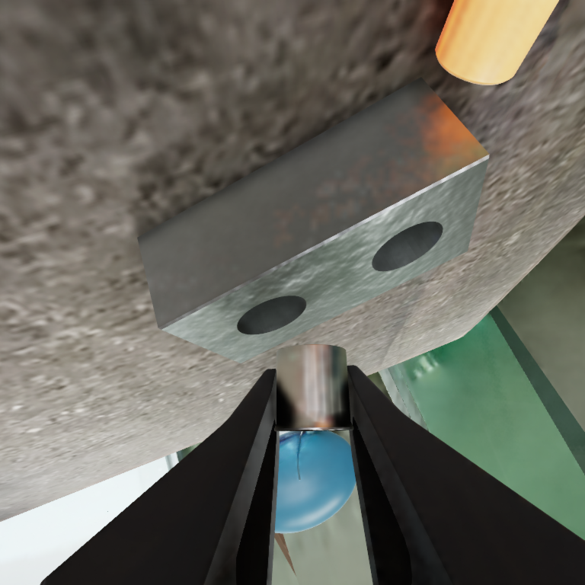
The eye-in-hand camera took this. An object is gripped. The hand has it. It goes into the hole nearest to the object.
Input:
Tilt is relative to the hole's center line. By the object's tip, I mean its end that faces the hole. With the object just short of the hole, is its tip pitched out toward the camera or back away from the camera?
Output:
Out toward the camera

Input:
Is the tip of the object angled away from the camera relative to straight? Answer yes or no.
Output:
no

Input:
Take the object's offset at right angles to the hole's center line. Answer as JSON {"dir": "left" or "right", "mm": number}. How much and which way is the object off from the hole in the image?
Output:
{"dir": "right", "mm": 6.3}

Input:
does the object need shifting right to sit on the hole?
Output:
no

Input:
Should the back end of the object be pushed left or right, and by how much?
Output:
Right, 21°

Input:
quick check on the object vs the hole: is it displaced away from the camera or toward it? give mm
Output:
away from the camera, 1.4 mm

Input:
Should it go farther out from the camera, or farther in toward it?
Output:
Farther in toward the camera, 1.4 mm.

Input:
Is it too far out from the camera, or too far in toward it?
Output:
Too far out from the camera, 1.4 mm.
